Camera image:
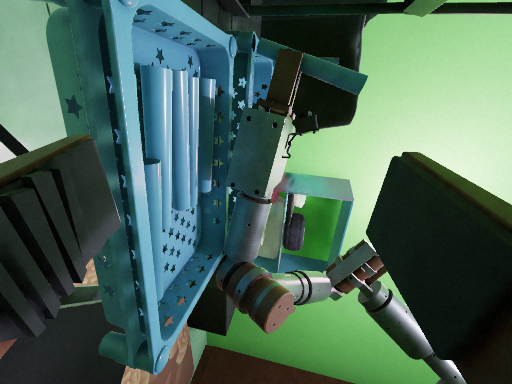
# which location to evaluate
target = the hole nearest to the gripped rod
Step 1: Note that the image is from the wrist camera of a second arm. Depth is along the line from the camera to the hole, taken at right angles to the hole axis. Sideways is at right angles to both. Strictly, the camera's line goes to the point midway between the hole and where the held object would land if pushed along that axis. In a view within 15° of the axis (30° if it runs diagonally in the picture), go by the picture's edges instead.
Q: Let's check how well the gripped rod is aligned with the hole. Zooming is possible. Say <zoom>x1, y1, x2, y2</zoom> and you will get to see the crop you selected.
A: <zoom>230, 0, 330, 100</zoom>
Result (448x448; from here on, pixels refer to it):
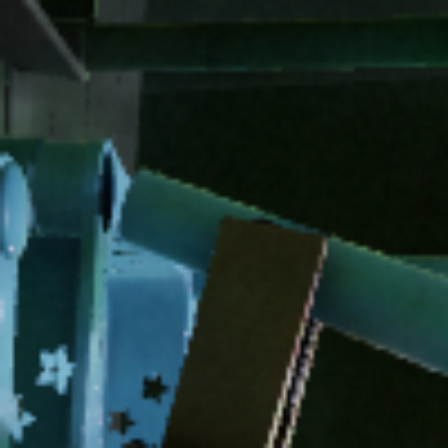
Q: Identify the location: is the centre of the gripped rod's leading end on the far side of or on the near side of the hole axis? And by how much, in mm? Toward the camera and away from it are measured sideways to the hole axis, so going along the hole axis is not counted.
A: Unclear from this view: somewhere between 12.0 mm to the near side and 11.0 mm to the far side. A closer look or another angle would help.
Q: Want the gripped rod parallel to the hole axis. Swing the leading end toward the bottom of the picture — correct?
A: yes
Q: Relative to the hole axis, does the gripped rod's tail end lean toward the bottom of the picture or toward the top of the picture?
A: down
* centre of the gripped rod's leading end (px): [129, 204]
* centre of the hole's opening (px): [107, 191]
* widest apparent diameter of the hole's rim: 84 px
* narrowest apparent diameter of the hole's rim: 16 px
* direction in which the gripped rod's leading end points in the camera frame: [-0.90, -0.42, 0.13]
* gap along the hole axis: 7.0 mm
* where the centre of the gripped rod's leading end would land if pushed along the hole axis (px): [104, 203]
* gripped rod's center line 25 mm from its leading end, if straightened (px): [222, 209]
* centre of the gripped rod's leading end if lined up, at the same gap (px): [133, 192]
